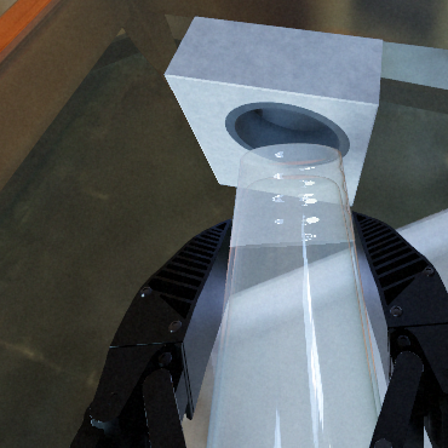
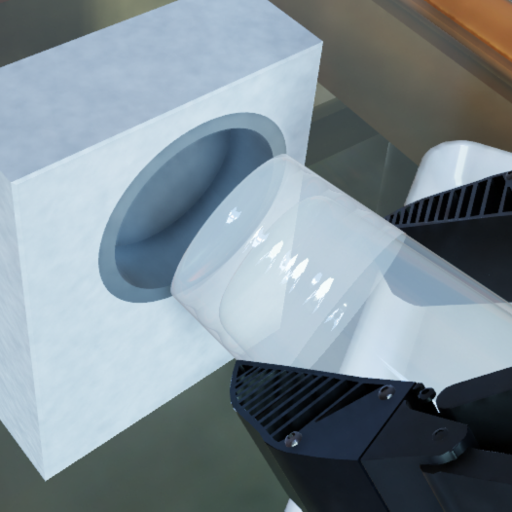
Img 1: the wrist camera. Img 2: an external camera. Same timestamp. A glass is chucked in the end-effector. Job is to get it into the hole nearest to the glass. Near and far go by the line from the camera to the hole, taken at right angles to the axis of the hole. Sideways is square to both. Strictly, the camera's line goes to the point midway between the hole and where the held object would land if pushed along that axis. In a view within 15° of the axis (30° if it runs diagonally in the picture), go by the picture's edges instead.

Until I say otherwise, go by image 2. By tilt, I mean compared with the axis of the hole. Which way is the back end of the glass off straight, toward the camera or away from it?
Away from the camera, by 16.5°.
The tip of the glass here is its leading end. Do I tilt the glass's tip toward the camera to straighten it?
No.
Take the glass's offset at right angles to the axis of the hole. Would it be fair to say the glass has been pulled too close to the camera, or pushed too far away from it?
pushed
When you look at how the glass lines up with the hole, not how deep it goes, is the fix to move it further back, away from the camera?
No
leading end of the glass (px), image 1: [291, 155]
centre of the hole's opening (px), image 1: [286, 137]
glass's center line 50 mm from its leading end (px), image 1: [293, 272]
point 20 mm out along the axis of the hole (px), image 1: [277, 175]
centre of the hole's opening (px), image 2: [198, 210]
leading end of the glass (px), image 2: [230, 223]
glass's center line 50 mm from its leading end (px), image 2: [373, 341]
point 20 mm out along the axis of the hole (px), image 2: [244, 254]
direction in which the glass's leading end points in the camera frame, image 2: [-0.77, -0.59, 0.23]
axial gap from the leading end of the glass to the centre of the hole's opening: 8.7 mm
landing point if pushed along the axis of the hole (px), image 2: [210, 204]
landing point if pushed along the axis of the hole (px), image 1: [294, 139]
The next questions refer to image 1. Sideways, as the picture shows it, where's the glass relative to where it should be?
Too far right
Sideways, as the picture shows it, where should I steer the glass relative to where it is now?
Further left
